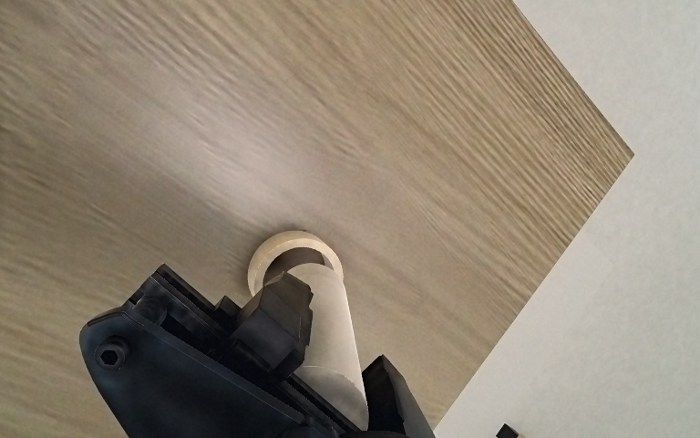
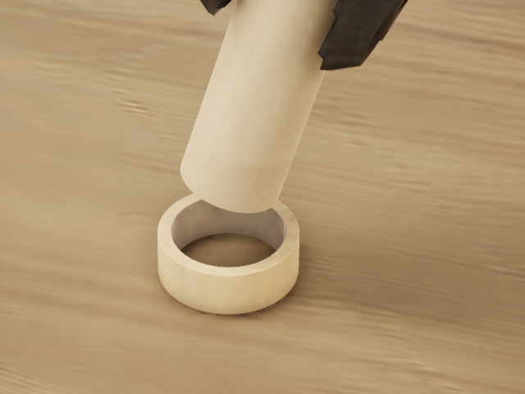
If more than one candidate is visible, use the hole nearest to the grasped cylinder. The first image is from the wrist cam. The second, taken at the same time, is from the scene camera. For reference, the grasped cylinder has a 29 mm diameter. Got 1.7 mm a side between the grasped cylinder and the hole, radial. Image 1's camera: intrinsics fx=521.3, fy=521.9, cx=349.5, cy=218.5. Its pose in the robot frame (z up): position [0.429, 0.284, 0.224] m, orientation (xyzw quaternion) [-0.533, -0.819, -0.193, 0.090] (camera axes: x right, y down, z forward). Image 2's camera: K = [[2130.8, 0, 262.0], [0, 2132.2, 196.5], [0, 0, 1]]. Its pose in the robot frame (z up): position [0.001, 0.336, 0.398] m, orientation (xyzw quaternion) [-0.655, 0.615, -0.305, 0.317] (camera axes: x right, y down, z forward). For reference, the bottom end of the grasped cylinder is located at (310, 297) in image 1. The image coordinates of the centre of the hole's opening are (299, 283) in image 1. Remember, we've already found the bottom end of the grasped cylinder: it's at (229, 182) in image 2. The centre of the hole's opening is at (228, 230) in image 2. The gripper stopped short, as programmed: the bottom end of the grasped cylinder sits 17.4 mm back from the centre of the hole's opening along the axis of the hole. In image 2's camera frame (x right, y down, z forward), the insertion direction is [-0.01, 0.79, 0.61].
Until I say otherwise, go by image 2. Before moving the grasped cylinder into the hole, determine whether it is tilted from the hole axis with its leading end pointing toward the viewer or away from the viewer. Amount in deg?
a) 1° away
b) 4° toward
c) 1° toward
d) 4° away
b

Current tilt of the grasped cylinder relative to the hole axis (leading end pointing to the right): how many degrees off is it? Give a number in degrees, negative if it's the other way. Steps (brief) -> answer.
Leading end at (229, 182)
50 mm back along its center line: (282, 34)
If it were straight, that would be at (229, 33)
The difference has a component of 52.8 px to the right
At about 3.72 px/mm, that's 52.8 / 3.72 = 14.2 mm
Its rear end leans asin(14.2 / 50) = 16° that way, so its leading end points to the left
Final answer: -16

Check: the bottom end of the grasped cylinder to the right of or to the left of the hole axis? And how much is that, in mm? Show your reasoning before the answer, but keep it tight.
Leading end at (229, 182), hole at (228, 230)
Gap along the axis ≈ 17.4 mm
Pushed straight in, it lands at (229, 230)
Its miss has a component of 0.8 px to the right
Scale that way ≈ 3.48 px/mm
Offset = 0.8 / 3.48 = 0.2 mm
Final answer: Right, 0.2 mm
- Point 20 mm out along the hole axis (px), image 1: (313, 299)
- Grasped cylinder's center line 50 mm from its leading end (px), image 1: (310, 349)
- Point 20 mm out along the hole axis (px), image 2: (228, 174)
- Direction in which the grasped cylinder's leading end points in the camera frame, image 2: [-0.29, 0.79, 0.53]
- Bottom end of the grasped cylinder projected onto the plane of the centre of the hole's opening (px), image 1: (299, 283)
